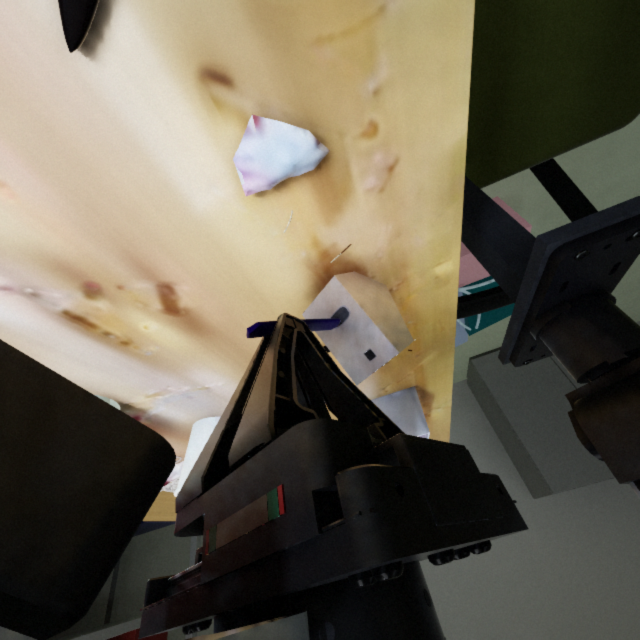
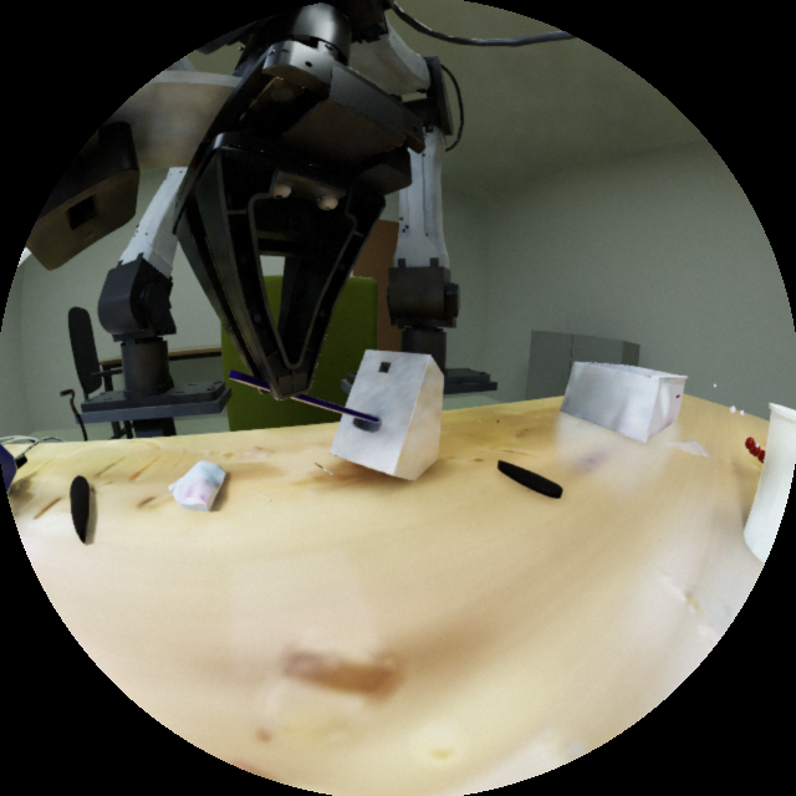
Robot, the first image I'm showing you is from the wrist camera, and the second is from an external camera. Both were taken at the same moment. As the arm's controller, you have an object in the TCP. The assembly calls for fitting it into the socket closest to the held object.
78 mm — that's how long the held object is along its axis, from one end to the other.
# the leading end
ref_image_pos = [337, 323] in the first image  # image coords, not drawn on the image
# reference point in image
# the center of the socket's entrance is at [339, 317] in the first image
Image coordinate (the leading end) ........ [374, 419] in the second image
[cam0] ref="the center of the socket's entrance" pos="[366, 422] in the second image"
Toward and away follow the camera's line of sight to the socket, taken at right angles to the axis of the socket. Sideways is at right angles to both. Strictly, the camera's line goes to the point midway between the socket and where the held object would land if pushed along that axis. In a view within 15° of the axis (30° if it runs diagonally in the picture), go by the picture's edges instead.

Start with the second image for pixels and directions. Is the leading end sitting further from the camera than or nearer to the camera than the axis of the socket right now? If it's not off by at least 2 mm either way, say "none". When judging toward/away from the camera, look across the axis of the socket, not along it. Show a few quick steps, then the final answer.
The second image: leading end at [374, 419], socket at [366, 422]
The first image: leading end at [337, 323], socket at [339, 317]
Let g be the gap along the axis, d the offset away from the second image's camera, and s the offset downward in the second image
s ≈ -3.2 mm
In the second image it looks -3.2 mm out along the axis: 0.58 g + 0.82 d + 0.02 s = -3.2
In the first image it looks 3.1 mm out along the axis: 0.56 g - 0.82 d + 0.1 s = 3.1
Solving: g = 0.2 mm, d = -4.0 mm
So: Nearer

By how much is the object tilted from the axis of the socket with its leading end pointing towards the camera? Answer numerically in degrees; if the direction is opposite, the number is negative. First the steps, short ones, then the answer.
If it were straight, the object would be seen about 34° from end-on
It's seen about 42° from end-on
Its tail end leans 42 - 34 = 8° further from the camera, so its leading end points nearer to the camera
So: 8

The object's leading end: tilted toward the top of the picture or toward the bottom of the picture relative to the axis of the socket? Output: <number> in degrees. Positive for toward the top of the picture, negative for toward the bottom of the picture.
9
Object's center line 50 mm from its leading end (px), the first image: [289, 327]
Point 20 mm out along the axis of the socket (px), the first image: [322, 324]
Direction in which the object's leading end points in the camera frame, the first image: [0.56, -0.02, 0.83]
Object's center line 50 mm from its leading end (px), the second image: [293, 394]
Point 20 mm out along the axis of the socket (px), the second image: [344, 410]
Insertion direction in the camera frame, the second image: [0.41, 0.35, 0.84]
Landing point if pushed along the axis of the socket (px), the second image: [374, 419]
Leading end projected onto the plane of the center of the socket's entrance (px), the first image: [337, 323]

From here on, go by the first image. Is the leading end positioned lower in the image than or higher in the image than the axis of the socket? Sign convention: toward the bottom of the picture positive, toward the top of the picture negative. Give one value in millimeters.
3.6

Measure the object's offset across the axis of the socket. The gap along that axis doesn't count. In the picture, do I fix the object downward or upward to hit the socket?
Fix it upward in the picture.
